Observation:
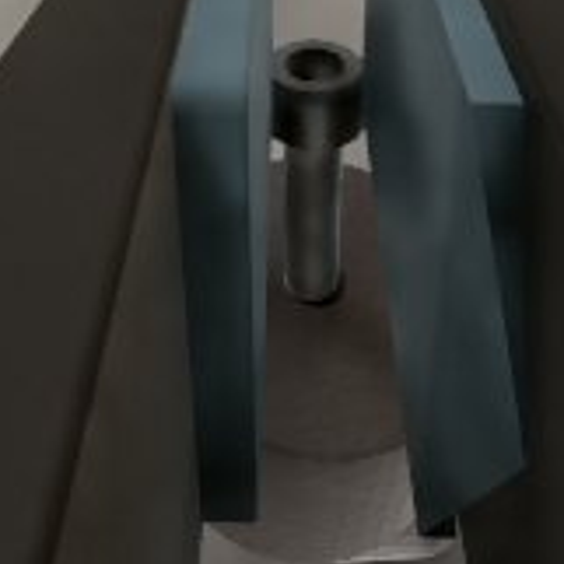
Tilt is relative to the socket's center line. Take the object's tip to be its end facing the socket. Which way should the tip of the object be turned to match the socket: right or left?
Left
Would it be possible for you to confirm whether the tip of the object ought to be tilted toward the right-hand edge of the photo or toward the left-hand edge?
It ought to be tilted toward the left-hand edge.
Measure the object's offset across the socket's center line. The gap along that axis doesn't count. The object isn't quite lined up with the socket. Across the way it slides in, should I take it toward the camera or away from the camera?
away
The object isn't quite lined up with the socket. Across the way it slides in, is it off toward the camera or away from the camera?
toward
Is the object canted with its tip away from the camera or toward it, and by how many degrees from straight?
Tip toward the camera, 6°
